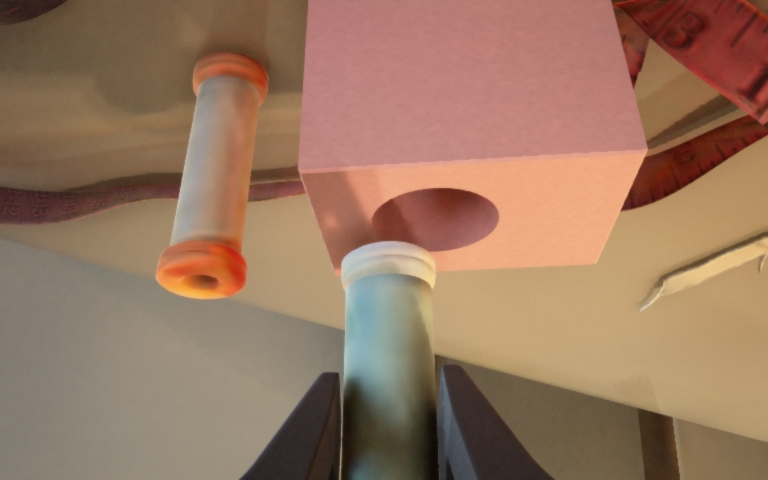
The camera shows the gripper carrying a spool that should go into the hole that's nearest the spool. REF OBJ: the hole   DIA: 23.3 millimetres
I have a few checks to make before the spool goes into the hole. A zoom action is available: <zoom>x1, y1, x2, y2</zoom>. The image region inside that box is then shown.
<zoom>170, 100, 550, 480</zoom>
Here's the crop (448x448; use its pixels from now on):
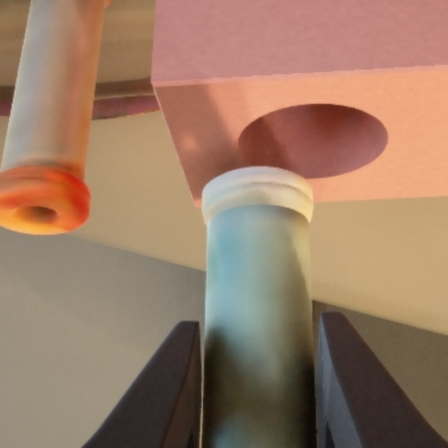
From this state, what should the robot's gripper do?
Move the spool 9 mm right and 9 mm closer to the camera. Then push it straight in.
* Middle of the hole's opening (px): (312, 144)
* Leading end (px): (257, 188)
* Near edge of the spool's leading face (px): (254, 162)
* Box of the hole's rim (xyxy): [237, 103, 388, 178]
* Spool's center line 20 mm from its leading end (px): (258, 306)
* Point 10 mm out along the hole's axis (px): (315, 202)
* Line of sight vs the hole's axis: 60.2 degrees
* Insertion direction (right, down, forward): [-0.01, -0.88, 0.48]
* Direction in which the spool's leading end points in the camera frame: [0.00, -0.88, 0.47]
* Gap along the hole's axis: 3 mm
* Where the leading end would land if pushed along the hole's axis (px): (257, 173)
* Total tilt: 0.5 degrees
